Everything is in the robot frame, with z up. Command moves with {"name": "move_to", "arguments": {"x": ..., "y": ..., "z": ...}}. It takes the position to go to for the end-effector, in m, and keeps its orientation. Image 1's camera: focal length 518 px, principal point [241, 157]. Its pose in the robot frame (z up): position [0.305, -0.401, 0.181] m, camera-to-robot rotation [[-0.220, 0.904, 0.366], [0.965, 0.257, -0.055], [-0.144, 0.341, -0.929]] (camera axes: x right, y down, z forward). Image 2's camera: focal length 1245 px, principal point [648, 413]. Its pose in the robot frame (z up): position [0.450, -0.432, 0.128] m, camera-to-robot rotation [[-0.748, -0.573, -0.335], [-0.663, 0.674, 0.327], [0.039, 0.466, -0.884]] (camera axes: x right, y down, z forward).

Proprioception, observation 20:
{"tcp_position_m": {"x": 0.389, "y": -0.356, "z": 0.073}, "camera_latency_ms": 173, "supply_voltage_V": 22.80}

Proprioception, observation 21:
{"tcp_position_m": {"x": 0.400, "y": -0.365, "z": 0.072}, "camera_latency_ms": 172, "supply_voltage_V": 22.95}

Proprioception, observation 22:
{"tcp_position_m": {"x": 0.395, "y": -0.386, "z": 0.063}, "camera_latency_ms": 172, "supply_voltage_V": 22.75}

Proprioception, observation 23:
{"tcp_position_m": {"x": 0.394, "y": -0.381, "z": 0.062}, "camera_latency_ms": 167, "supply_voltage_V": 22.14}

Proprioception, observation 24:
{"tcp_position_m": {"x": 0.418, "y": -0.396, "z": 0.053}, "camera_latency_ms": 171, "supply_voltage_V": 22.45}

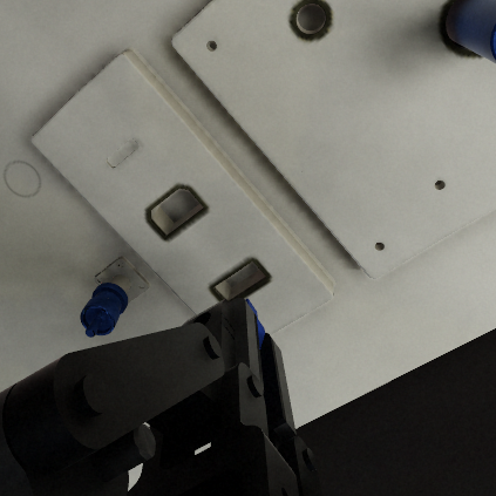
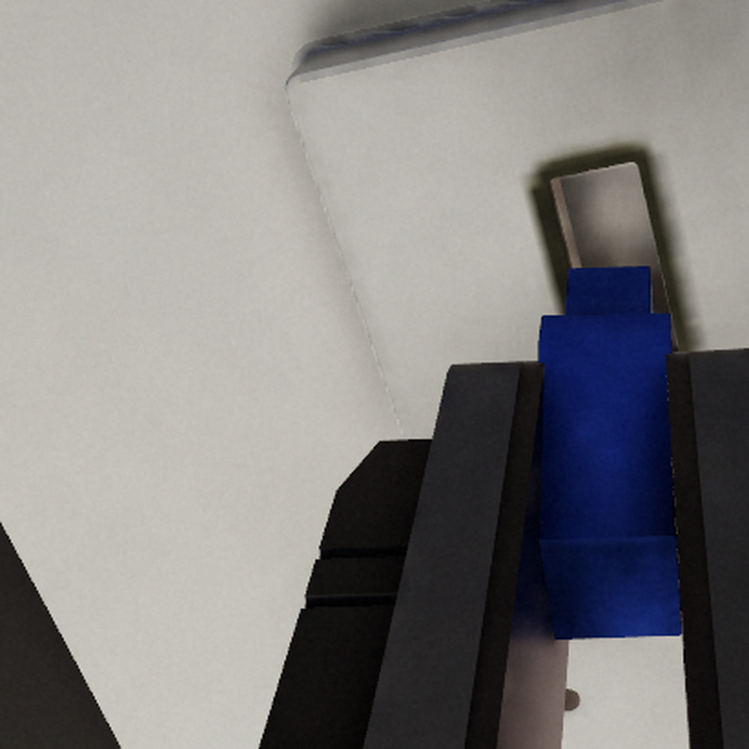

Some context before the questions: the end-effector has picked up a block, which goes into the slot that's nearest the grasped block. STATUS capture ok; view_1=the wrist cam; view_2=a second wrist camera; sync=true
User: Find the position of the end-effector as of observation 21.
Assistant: {"x": 0.400, "y": -0.365, "z": 0.072}
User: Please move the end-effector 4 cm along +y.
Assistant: {"name": "move_to", "arguments": {"x": 0.418, "y": -0.356, "z": 0.053}}
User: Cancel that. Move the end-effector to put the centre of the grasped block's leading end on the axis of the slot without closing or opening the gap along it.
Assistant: {"name": "move_to", "arguments": {"x": 0.418, "y": -0.396, "z": 0.053}}
